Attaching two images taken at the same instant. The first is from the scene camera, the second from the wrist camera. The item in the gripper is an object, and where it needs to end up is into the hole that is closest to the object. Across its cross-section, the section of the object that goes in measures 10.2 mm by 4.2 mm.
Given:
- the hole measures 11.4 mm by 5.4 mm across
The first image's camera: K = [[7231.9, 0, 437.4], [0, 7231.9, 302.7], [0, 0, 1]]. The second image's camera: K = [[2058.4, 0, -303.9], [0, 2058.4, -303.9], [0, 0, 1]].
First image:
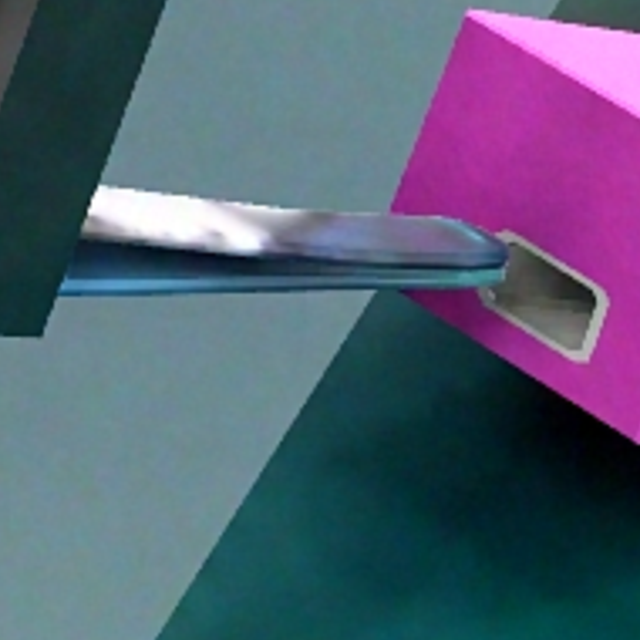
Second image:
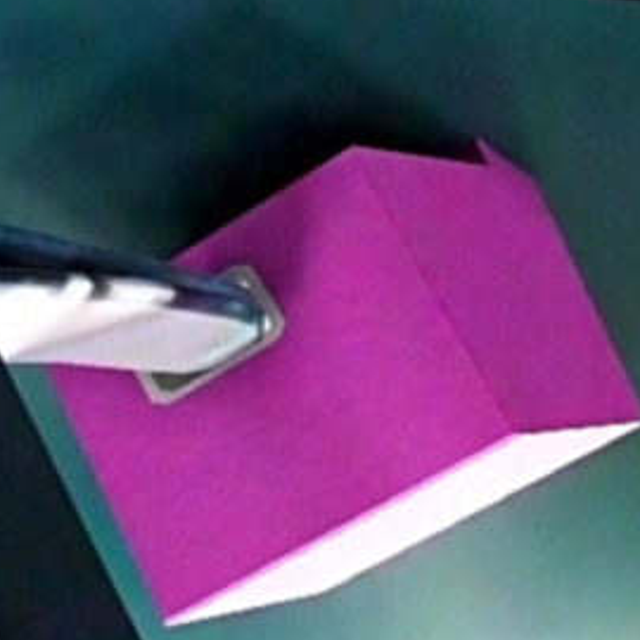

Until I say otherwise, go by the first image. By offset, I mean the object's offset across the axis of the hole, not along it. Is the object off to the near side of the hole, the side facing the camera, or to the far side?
far
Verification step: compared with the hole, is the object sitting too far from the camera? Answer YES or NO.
YES
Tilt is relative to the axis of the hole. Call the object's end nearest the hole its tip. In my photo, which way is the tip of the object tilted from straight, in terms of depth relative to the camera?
Toward the camera
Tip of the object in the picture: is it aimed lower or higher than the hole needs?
higher
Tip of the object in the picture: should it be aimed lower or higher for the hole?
lower
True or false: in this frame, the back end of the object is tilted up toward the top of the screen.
False
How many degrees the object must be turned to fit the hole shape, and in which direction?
3° clockwise
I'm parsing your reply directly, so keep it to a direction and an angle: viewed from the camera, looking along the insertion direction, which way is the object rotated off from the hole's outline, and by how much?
counterclockwise 3°
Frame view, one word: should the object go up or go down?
down
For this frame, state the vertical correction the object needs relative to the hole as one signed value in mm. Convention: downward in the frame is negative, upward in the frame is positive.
-3.1 mm
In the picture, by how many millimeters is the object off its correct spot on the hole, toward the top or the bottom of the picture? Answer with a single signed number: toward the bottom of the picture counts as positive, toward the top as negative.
-3.1 mm
